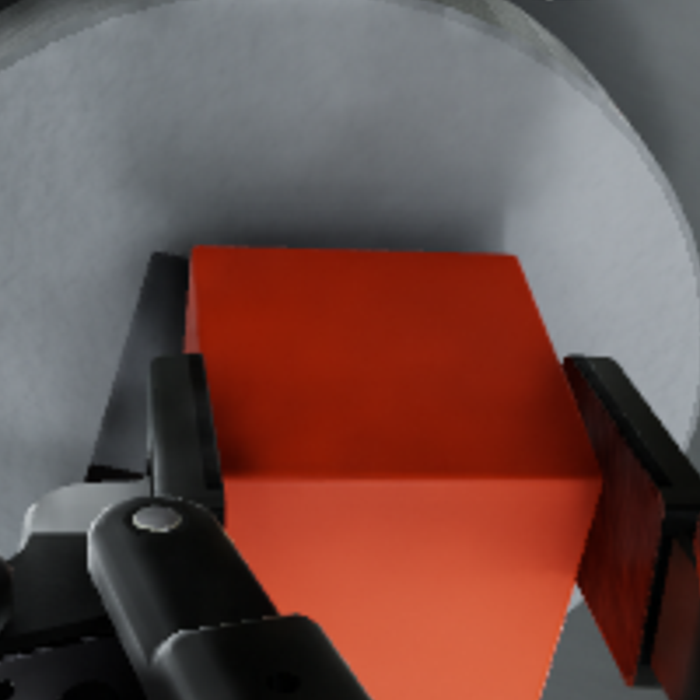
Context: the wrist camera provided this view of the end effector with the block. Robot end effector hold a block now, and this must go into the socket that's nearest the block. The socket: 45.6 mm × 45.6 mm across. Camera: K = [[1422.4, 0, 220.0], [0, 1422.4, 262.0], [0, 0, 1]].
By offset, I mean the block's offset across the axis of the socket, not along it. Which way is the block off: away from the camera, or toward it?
toward
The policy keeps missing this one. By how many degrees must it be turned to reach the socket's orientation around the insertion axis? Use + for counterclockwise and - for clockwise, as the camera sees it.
-12.1°
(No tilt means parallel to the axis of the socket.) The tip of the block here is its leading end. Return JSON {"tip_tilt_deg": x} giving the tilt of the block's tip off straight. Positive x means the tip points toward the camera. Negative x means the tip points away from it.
{"tip_tilt_deg": 5.5}
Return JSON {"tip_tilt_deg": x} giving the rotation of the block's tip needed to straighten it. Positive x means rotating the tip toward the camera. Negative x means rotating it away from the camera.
{"tip_tilt_deg": -5.5}
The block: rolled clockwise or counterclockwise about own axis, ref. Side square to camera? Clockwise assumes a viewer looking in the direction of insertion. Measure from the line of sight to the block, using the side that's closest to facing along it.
Clockwise
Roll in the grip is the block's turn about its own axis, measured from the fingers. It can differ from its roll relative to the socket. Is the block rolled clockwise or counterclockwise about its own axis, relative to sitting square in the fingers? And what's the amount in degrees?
Clockwise, 1.1 deg
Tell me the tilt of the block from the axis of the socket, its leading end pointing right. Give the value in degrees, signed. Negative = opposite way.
0.9
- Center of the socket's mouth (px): [264, 414]
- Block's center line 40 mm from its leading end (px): [379, 591]
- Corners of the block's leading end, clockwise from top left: [191, 242], [518, 251], [463, 489], [173, 486]
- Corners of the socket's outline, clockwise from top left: [152, 250], [462, 318], [361, 557], [77, 505]
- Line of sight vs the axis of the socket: 36.0 deg
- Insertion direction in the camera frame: [-0.06, -0.49, 0.87]
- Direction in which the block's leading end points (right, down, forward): [-0.06, -0.57, 0.82]
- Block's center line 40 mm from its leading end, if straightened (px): [381, 567]
